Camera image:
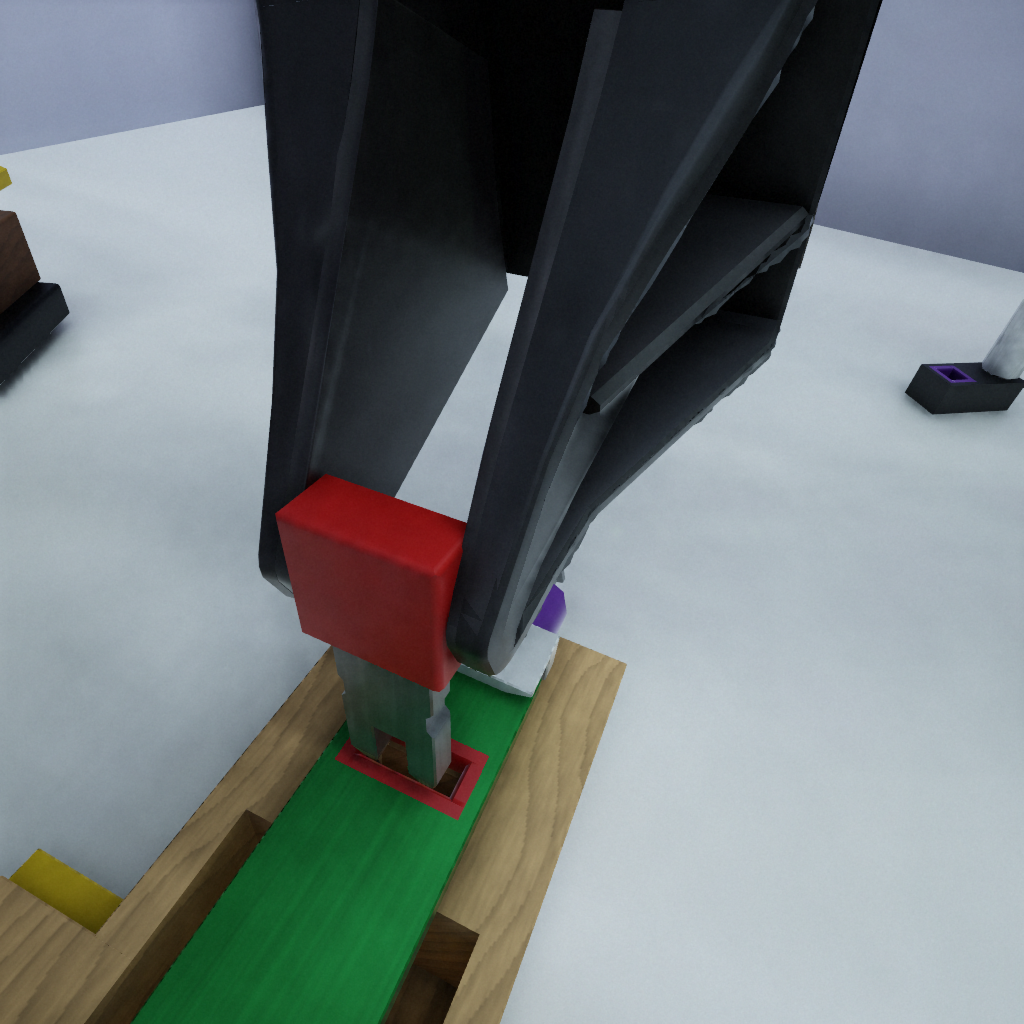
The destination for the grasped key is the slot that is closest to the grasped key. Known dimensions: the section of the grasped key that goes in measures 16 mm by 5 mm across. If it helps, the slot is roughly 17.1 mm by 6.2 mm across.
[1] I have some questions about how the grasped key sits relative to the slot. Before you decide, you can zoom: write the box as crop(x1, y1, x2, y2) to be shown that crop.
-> crop(140, 430, 650, 940)
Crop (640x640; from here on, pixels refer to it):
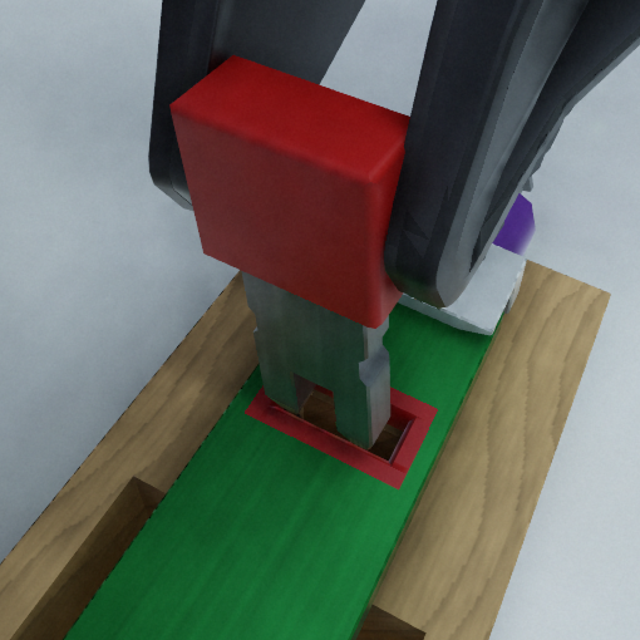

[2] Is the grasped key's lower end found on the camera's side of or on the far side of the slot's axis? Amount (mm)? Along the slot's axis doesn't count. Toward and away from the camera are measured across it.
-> camera's side, 2.6 mm

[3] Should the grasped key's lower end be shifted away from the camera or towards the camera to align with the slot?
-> away

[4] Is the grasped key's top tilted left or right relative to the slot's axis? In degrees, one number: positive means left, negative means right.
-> +3.1

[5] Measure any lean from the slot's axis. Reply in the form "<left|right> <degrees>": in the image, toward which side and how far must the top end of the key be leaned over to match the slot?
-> right 3.1

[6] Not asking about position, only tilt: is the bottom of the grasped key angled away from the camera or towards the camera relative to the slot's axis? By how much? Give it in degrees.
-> towards, 3.5°

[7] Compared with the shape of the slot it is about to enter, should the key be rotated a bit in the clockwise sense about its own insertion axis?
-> No

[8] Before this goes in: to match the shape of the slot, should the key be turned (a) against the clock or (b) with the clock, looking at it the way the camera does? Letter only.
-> a

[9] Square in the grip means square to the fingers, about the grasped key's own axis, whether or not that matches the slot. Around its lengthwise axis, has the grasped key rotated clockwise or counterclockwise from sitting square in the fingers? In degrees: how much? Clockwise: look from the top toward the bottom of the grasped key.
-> clockwise, 2.1°

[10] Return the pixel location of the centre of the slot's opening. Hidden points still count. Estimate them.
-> [342, 411]

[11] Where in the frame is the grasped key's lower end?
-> [328, 420]

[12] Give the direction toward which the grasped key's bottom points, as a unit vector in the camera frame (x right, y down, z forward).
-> [-0.05, 0.78, 0.62]

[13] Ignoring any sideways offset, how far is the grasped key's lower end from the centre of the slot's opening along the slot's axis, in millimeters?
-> 2.6 mm

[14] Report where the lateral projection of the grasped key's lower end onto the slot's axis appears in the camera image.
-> [342, 401]

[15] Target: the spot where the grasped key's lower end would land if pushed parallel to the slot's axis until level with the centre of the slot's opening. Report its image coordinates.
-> [329, 430]
